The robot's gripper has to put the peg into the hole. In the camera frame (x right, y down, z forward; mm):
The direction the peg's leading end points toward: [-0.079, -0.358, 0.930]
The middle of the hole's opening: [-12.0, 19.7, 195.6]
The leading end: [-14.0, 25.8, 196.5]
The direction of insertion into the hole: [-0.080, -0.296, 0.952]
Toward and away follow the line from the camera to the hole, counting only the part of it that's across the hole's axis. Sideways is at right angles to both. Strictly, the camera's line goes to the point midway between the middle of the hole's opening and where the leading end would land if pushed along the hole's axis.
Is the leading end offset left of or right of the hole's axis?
left

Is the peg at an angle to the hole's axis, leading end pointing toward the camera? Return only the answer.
yes

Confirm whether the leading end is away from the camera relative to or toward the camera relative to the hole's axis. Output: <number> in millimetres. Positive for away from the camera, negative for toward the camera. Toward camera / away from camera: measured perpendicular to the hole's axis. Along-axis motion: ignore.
6.0
